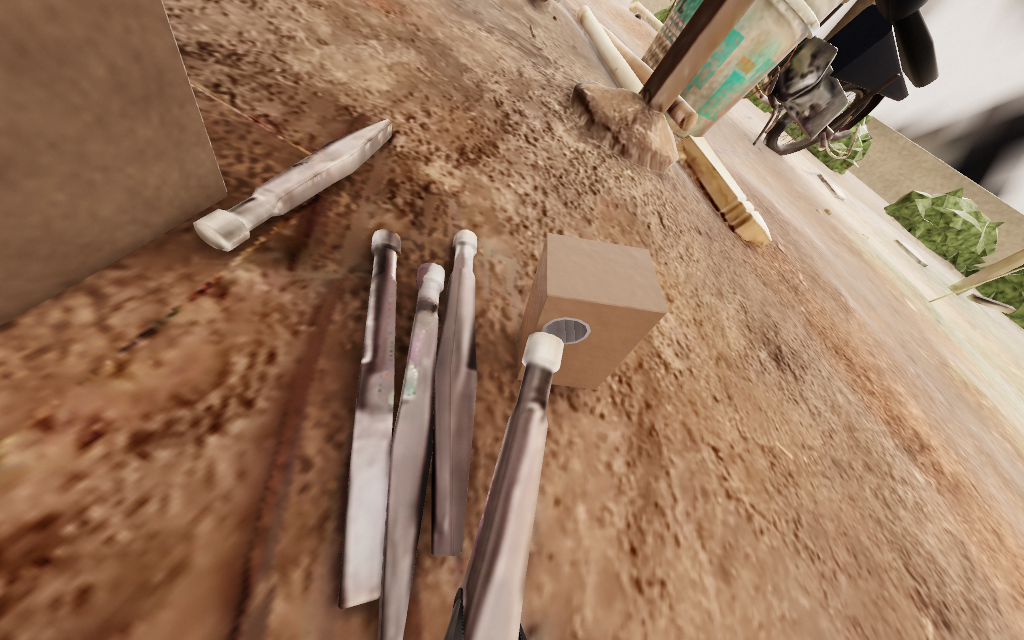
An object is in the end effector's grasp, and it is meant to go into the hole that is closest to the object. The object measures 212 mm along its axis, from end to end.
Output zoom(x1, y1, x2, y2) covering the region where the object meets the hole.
zoom(440, 270, 630, 460)
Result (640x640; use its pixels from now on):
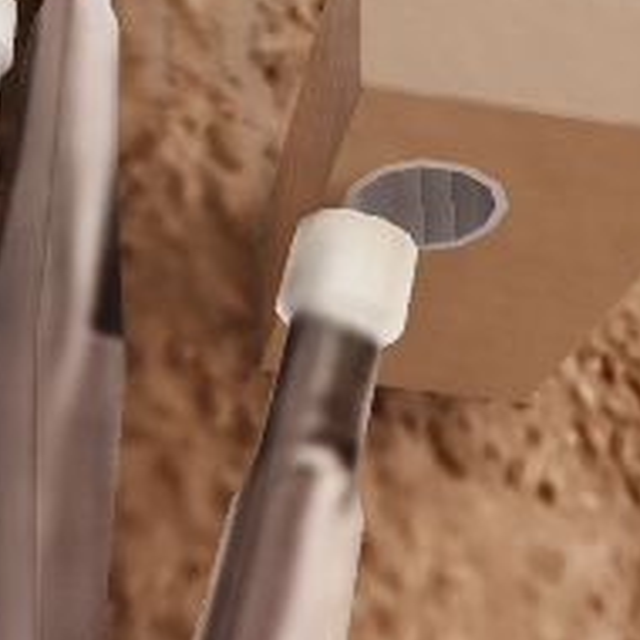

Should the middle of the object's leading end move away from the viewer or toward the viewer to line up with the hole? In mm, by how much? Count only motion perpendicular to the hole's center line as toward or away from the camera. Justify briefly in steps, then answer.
Leading end at [357, 233], hole at [423, 207]
Gap along the axis ≈ 2.1 mm
Pushed straight in, it lands at [357, 222]
Its miss has a component of 14.3 px away from the viewer
Scale that way ≈ 3.4 px/mm
Offset = 14.3 / 3.4 = 4.2 mm
Answer: 4.2 mm toward

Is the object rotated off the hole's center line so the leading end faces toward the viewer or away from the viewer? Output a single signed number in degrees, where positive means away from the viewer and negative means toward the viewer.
-3

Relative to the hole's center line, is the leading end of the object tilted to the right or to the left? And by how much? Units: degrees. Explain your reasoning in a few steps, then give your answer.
Leading end at [357, 233]
50 mm back along its center line: [290, 535]
If it were straight, that would be at [355, 539]
The difference has a component of 66.3 px to the left
At about 7.21 px/mm, that's 66.3 / 7.21 = 9.2 mm
Its tail end leans asin(9.2 / 50) = 11° that way, so its leading end points to the right
Answer: 11° right

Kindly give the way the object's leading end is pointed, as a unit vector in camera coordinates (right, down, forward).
[0.25, -0.82, 0.52]

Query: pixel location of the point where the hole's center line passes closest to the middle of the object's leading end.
[424, 218]
